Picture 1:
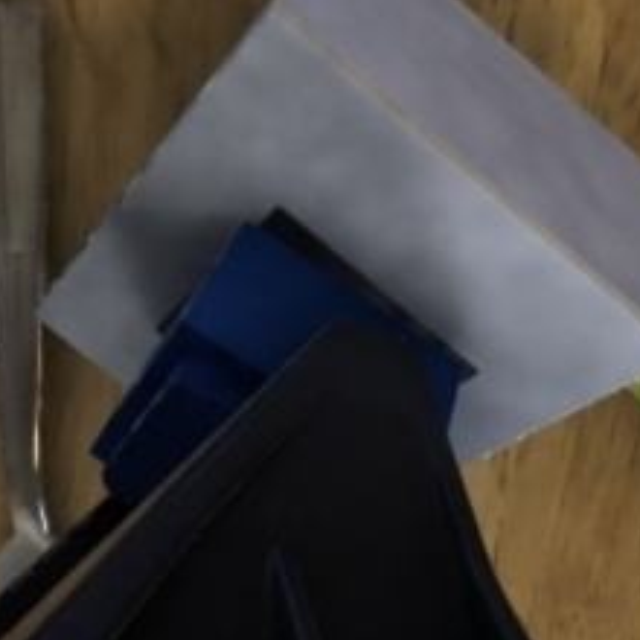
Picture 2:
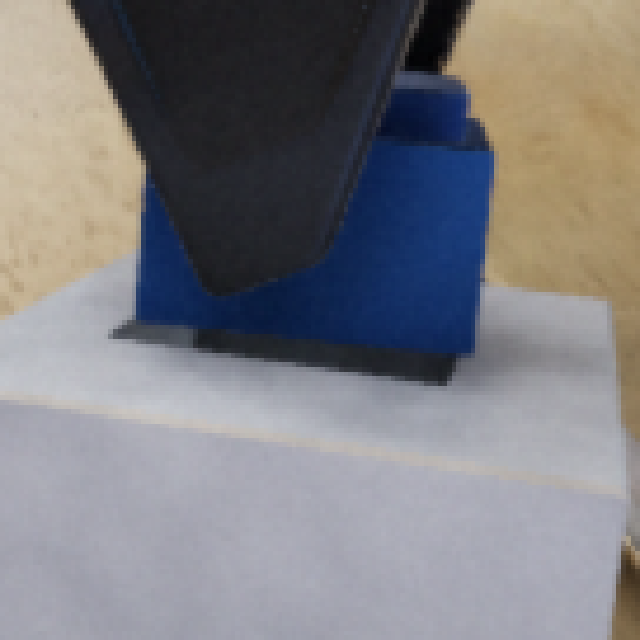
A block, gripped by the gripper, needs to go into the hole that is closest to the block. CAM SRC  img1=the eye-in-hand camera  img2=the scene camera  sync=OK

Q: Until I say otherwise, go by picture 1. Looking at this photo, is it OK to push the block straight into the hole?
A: Not yet. Roll the block 7° clockwise, as seen from its back end. Shift the block 0.6 mm to the right. Then guide it straight in.
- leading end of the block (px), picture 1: (293, 359)
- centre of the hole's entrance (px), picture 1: (303, 348)
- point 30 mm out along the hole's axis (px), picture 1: (219, 530)
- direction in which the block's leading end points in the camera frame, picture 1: [0.37, -0.56, 0.74]
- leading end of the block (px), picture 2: (314, 301)
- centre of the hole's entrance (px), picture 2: (307, 322)
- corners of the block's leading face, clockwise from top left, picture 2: (189, 256), (462, 284), (473, 357), (133, 322)
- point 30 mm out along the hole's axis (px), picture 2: (335, 34)
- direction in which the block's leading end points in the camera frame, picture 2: [-0.08, 0.98, 0.18]
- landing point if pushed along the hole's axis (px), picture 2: (312, 322)
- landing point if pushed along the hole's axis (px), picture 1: (298, 347)
